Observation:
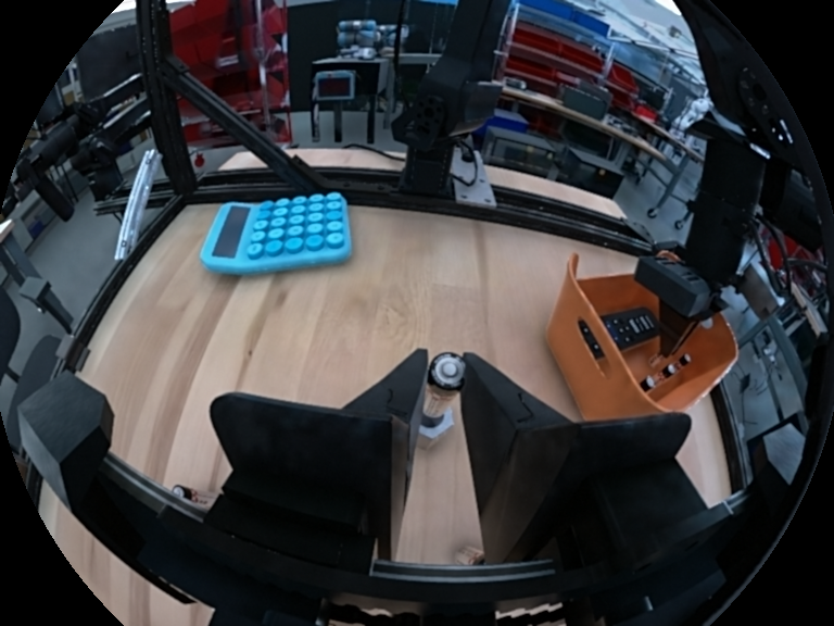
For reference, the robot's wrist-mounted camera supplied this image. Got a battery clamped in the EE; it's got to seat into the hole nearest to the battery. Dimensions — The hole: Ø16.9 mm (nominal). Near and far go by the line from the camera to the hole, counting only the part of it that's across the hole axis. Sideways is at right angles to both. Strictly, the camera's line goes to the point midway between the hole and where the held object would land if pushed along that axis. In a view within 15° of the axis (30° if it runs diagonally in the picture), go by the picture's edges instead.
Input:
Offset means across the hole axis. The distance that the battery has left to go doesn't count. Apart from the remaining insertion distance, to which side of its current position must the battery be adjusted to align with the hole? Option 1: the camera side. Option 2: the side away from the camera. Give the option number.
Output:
2
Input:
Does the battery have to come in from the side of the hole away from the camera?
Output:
No
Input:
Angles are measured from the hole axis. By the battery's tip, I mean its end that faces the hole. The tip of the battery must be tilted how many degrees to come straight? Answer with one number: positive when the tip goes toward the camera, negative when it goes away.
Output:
+7.0°
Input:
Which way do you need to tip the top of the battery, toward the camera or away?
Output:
away
